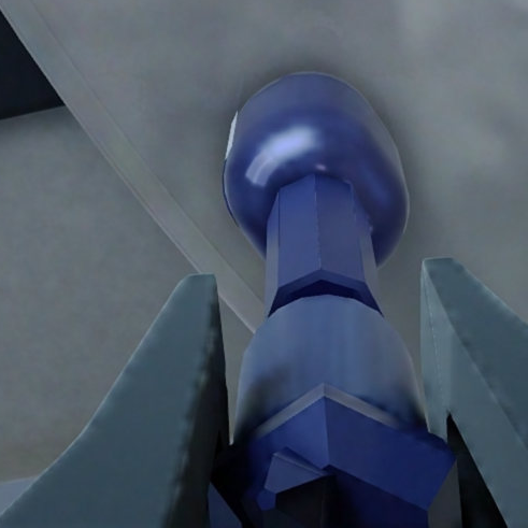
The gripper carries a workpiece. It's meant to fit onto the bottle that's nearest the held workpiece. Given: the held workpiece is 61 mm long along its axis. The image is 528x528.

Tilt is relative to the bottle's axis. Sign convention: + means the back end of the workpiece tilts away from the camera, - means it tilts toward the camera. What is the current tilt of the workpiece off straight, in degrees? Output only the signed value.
-14
